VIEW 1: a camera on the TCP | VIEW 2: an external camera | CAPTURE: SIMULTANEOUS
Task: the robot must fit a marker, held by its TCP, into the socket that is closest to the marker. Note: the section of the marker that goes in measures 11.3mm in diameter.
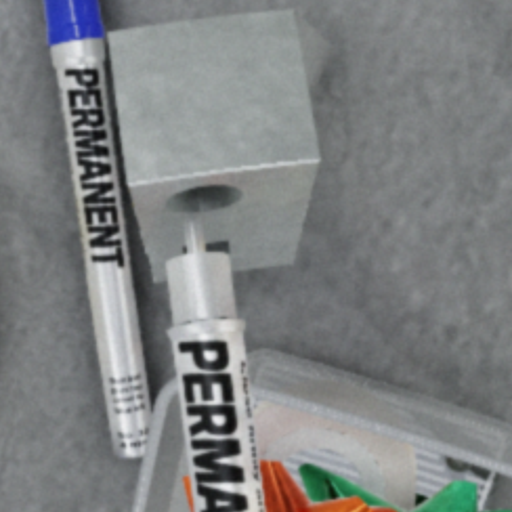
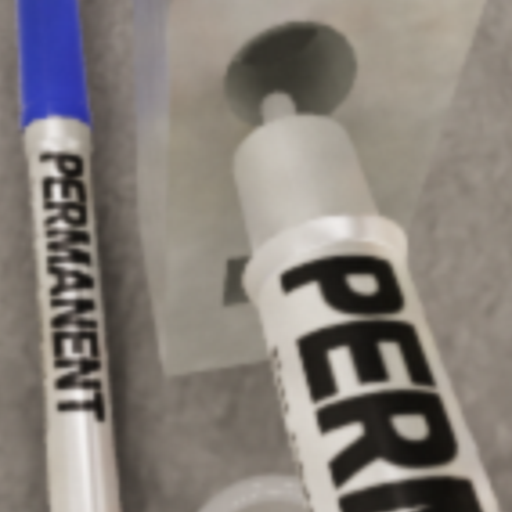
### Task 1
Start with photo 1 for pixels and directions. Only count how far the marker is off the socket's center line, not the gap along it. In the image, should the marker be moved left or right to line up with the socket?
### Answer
Right
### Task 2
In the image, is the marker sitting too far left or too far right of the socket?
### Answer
Left
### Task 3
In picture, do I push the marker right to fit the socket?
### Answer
Yes
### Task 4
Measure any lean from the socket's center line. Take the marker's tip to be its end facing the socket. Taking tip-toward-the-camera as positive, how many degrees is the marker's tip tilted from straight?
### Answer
4 degrees
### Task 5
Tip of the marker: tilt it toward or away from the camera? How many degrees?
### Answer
Away, 4°
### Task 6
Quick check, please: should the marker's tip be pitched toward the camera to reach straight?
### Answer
No
